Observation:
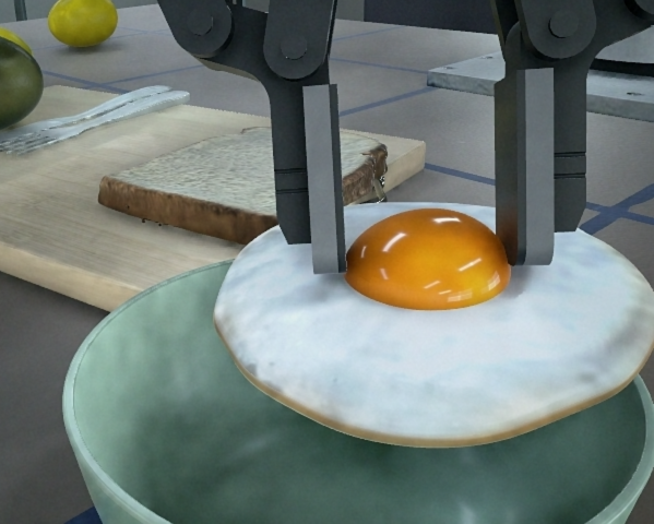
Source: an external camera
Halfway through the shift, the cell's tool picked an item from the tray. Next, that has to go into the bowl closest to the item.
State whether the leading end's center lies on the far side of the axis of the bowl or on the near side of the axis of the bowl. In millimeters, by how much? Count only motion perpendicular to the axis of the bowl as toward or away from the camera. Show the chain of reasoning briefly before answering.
Leading end at (426, 303), bowl at (345, 361)
Gap along the axis ≈ 8.3 mm
Pushed straight in, it lands at (423, 336)
Its miss has a component of 31.0 px to the far side
Scale that way ≈ 2.36 px/mm
Offset = 31.0 / 2.36 = 13.1 mm
=> far side, 13.1 mm
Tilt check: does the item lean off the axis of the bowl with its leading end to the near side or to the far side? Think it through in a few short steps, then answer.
If it were straight, the item would be seen about 63° from end-on
It's seen about 58° from end-on
Its upper end leans 63 - 58 = 5° to the near side, so its leading end points to the far side
=> far side
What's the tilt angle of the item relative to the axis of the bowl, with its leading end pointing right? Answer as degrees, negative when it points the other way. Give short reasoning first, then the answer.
Leading end at (426, 303)
10 mm back along its center line: (427, 264)
If it were straight, that would be at (430, 262)
The difference has a component of 2.4 px left
At about 4.8 px/mm, that's 2.4 / 4.8 = 0.5 mm
Its upper end leans asin(0.5 / 10) = 3° that way, so its leading end points right
=> 3
